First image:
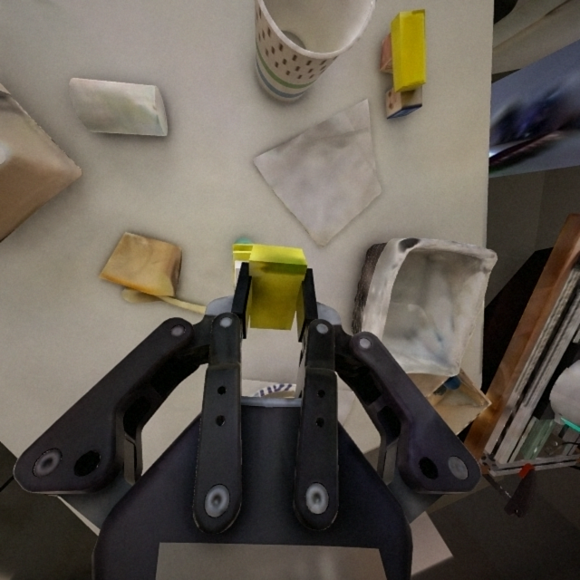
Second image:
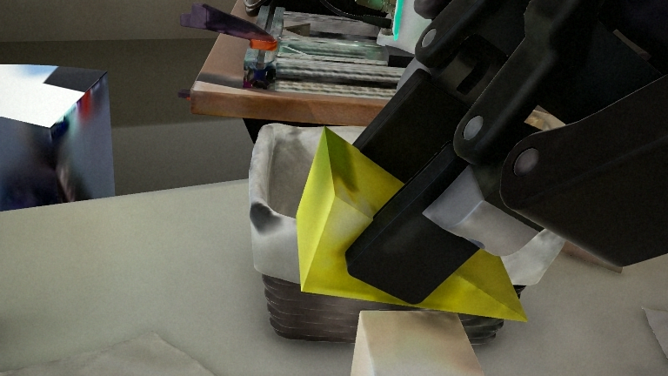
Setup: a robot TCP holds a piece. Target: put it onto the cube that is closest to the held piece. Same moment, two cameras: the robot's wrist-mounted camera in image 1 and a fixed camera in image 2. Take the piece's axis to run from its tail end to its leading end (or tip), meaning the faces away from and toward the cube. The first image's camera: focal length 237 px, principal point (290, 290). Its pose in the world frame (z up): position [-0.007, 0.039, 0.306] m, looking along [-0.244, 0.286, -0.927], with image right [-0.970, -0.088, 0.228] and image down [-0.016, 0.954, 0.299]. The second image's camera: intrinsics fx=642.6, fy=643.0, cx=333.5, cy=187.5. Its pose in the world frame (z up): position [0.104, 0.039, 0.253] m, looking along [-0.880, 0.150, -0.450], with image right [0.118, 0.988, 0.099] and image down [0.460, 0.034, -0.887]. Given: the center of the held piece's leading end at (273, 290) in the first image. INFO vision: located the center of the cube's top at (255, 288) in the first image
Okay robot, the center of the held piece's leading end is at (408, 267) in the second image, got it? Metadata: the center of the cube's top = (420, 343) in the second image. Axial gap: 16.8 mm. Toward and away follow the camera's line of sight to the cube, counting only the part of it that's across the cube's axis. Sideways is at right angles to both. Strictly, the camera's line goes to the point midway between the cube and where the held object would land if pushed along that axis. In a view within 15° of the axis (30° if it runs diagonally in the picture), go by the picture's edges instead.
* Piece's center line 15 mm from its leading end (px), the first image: (273, 301)
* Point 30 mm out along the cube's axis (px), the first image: (259, 302)
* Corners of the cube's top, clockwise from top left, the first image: (234, 267), (276, 269), (273, 306), (234, 307)
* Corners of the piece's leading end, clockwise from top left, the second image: (295, 214), (494, 247), (526, 322), (301, 292)
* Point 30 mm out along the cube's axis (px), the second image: (439, 247)
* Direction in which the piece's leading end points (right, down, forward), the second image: [-0.27, 0.79, 0.55]
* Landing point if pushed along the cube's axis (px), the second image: (399, 317)
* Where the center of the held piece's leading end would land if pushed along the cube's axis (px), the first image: (270, 283)

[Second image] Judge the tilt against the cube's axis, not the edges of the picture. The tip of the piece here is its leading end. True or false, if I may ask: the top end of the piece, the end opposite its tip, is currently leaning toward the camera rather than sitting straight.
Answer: True

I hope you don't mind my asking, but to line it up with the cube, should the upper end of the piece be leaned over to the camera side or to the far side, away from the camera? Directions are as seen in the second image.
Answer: Far side

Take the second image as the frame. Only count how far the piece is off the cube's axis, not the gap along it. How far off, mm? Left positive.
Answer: 6.9 mm

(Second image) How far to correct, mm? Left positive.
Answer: -6.9 mm

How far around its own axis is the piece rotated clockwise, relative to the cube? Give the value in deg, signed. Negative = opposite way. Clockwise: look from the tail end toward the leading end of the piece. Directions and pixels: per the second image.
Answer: 0

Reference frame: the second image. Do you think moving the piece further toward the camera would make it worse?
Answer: No

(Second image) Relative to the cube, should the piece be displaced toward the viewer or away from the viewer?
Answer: Toward the viewer

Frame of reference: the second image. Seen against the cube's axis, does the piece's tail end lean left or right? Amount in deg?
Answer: 12° right

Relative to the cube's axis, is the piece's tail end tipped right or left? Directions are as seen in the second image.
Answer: Right

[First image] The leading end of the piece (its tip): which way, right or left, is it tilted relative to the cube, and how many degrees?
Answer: Right, 12°

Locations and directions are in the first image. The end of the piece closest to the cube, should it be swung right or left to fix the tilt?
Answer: It should be swung left.
